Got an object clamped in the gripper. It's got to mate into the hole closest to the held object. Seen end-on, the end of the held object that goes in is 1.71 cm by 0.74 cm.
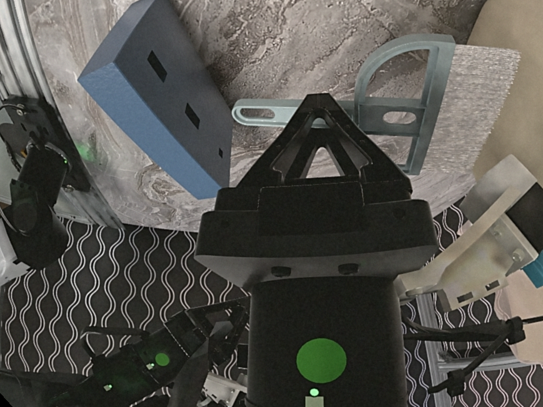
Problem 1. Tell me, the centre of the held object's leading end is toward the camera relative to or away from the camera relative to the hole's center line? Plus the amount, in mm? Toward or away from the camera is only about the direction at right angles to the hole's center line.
toward, 4 mm
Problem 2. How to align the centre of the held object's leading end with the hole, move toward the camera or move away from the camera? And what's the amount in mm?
away, 4 mm
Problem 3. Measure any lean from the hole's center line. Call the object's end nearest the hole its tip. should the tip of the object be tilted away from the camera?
no
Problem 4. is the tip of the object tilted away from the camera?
yes
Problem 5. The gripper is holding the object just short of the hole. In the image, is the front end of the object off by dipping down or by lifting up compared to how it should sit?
up
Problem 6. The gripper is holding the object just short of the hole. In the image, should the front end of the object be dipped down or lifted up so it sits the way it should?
down
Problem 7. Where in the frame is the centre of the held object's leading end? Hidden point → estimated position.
(234, 112)
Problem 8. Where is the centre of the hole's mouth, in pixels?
(192, 116)
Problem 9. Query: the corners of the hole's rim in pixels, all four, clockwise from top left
(187, 102), (200, 120), (198, 130), (184, 112)
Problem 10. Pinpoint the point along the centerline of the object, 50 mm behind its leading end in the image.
(310, 114)
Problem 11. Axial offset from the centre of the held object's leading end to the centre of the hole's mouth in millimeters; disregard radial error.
32 mm
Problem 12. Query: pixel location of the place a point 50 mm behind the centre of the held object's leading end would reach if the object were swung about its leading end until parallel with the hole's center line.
(310, 94)
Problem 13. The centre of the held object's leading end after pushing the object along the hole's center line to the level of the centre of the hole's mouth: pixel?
(191, 122)
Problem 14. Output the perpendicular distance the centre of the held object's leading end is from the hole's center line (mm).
6 mm
